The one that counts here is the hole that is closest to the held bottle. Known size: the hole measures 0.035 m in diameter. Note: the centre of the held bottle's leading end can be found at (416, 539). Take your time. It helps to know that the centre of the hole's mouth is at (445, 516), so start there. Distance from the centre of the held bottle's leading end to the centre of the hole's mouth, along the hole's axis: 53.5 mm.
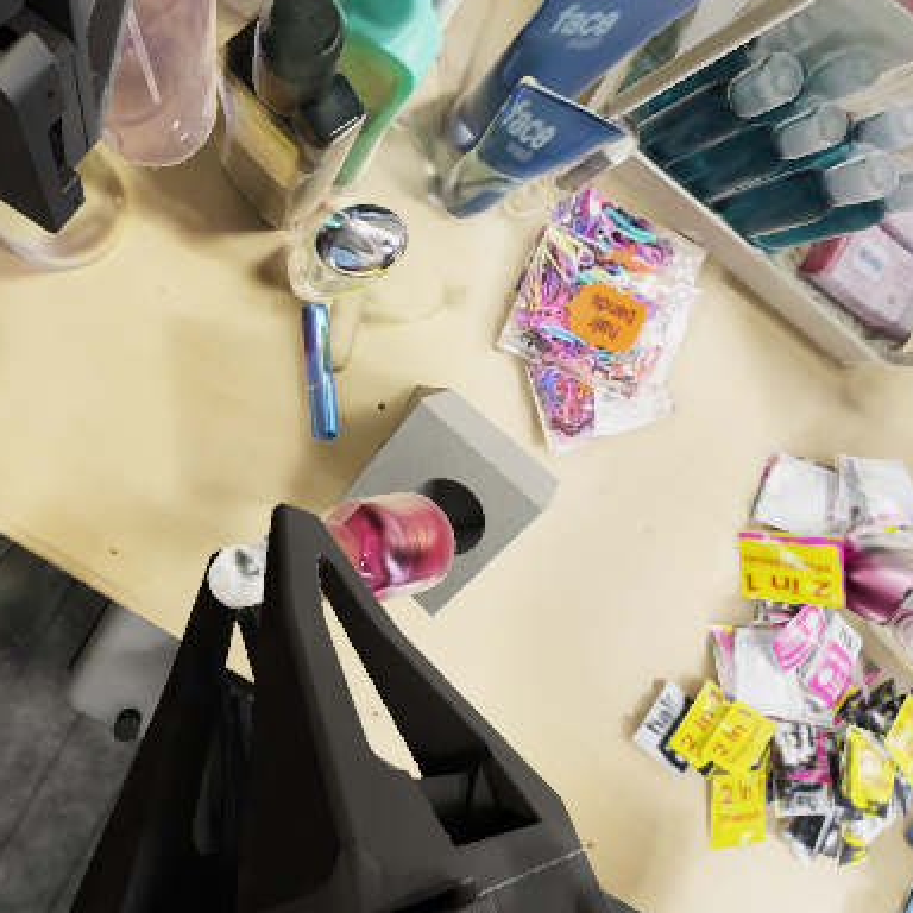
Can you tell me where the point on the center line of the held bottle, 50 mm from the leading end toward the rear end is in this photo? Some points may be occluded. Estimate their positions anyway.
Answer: (330, 556)

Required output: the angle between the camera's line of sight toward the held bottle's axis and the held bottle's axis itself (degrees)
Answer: 29 degrees

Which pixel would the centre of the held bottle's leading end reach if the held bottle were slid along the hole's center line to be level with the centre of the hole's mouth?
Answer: (457, 499)

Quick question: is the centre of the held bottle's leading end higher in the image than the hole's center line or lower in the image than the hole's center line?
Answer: higher

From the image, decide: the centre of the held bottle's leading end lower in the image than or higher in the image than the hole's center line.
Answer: higher

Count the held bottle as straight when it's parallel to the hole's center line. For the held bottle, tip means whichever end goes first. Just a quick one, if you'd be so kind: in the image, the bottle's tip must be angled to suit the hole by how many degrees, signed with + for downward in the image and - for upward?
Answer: -11°

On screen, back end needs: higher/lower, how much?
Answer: Lower, 11°
